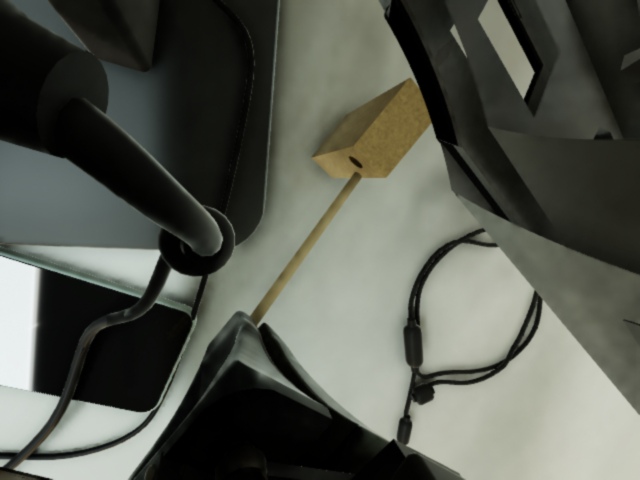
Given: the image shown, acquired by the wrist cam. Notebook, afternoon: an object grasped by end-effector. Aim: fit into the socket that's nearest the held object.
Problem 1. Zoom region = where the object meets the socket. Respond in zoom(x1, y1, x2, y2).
zoom(290, 140, 390, 240)
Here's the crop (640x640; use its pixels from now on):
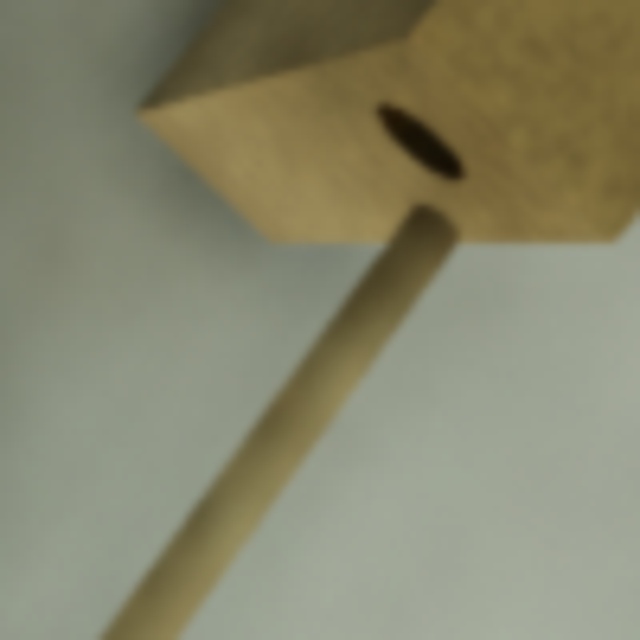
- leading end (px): (435, 224)
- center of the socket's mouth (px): (420, 143)
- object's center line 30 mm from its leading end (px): (202, 549)
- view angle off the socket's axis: 74 deg
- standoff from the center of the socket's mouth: 3.1 mm
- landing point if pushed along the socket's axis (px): (463, 191)
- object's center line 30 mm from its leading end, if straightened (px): (174, 540)

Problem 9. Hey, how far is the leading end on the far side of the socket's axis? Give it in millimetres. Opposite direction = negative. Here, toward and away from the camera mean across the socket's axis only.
2.3

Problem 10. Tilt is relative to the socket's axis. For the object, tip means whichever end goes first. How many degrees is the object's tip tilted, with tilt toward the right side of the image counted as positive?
-3°

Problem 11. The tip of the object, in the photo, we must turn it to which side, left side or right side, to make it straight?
right

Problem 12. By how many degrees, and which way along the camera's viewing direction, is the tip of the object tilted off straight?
10° away from the camera

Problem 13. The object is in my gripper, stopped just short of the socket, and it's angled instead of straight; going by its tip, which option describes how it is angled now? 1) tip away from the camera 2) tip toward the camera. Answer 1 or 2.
1
